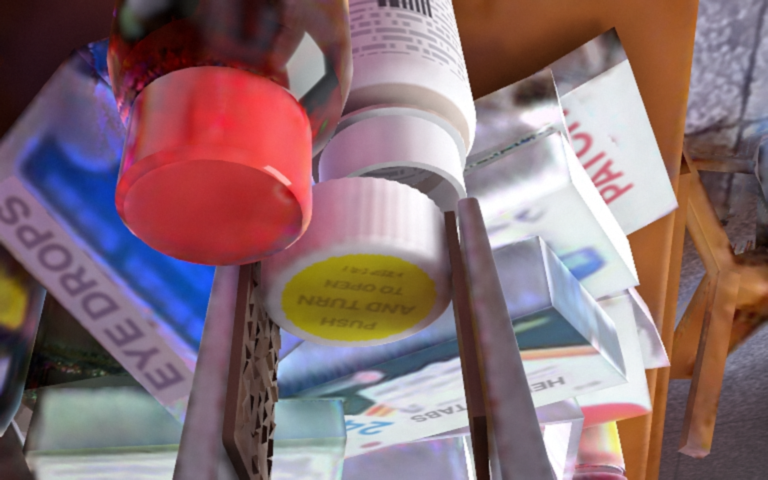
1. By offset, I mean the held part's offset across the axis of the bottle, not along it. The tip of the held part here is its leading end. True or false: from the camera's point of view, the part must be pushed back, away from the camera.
True
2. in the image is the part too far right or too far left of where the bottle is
too far left
